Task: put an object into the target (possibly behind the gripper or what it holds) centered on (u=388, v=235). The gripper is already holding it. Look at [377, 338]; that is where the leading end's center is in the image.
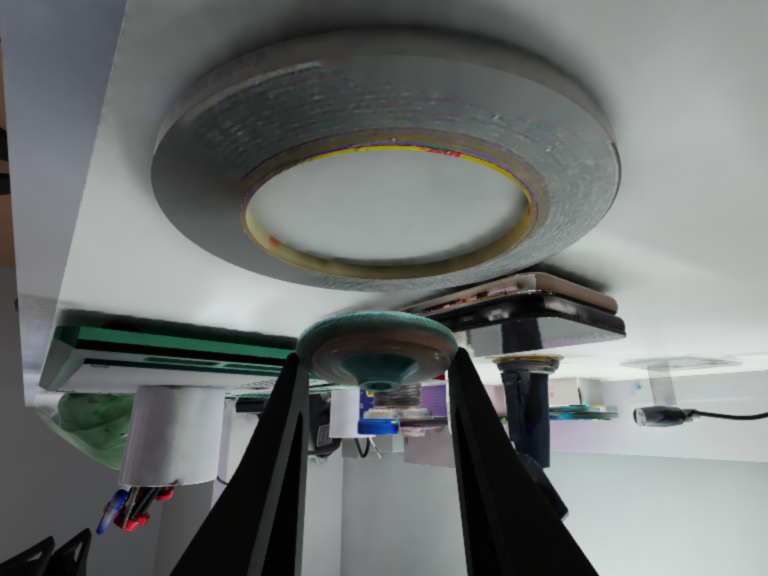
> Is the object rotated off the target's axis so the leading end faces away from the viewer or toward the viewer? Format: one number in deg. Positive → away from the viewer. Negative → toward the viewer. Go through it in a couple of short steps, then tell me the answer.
If it were straight, the object would be seen about 79° from end-on
It's seen about 68° from end-on
Its back end leans 79 - 68 = 11° toward the viewer, so its leading end points away from the viewer
Answer: 11

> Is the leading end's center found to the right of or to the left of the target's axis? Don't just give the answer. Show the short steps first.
Leading end at [377, 338], target at [388, 235]
Gap along the axis ≈ 29.6 mm
Pushed straight in, it lands at [377, 241]
Its miss has a component of 11.2 px to the left
Scale that way ≈ 3.38 px/mm
Offset = 11.2 / 3.38 = 3.3 mm
Answer: Left

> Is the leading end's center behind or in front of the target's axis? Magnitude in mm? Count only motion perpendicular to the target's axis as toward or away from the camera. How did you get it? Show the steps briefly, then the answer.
Leading end at [377, 338], target at [388, 235]
Gap along the axis ≈ 29.6 mm
Pushed straight in, it lands at [377, 241]
Its miss has a component of 6.0 px away from the viewer
Scale that way ≈ 1.43 px/mm
Offset = 6.0 / 1.43 = 4.2 mm
Answer: Behind, 4.2 mm

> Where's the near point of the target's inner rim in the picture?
[390, 149]

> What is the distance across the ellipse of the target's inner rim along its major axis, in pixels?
285 px

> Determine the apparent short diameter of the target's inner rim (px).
129 px

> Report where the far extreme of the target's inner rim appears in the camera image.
[387, 279]

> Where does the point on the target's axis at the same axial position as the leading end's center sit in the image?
[389, 335]
